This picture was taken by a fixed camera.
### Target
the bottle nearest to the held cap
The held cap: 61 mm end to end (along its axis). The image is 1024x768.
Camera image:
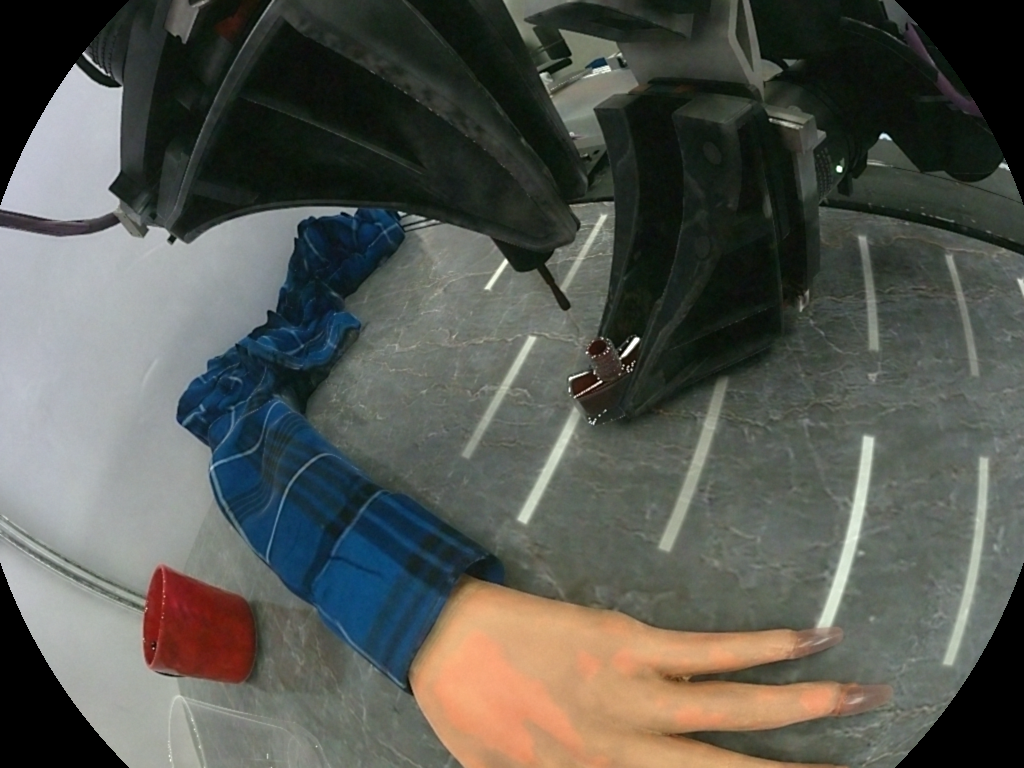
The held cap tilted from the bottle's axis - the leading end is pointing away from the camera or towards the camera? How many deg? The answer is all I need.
0 degrees
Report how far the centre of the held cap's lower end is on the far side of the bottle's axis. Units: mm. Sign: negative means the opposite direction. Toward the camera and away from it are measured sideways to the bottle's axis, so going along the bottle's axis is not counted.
+2
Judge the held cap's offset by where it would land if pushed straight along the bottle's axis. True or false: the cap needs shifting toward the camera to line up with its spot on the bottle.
True
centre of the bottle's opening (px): (597, 347)
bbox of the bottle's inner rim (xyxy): [588, 339, 606, 355]
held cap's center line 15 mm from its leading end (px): (547, 278)
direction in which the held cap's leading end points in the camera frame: [0.50, 0.51, 0.69]
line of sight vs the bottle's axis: 43 degrees
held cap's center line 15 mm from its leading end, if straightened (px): (548, 277)
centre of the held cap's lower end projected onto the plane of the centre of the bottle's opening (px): (589, 346)
